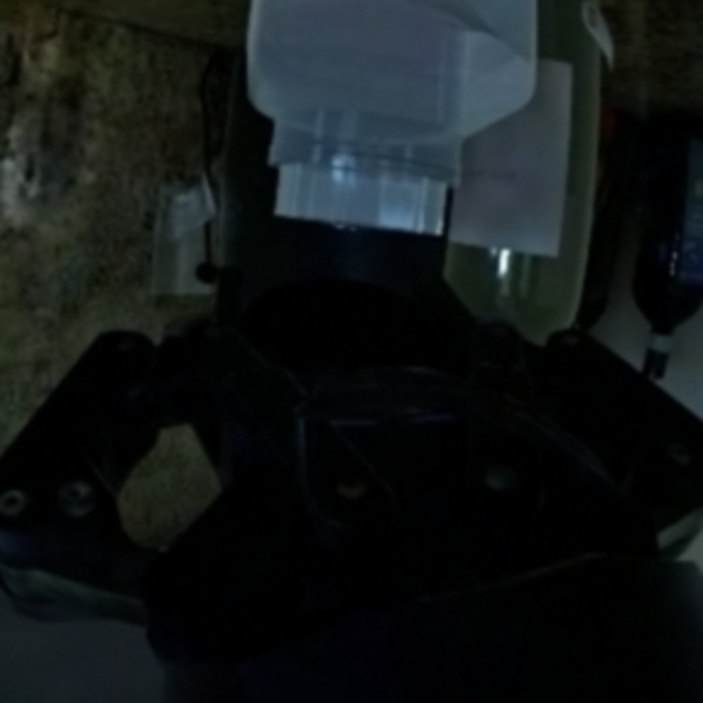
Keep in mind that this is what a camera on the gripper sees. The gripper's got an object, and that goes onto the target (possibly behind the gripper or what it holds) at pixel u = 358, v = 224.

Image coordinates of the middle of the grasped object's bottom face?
(339, 324)

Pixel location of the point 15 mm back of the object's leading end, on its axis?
(334, 366)

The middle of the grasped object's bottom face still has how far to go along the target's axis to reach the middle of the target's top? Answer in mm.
28.0 mm

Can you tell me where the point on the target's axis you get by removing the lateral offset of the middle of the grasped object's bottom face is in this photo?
(346, 318)

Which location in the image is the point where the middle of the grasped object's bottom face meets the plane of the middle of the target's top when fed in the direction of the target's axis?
(352, 224)

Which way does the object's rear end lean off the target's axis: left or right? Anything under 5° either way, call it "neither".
neither

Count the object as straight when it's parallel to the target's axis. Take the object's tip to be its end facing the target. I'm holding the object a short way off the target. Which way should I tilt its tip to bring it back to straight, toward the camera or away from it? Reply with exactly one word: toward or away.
away

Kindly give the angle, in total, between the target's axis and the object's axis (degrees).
22°
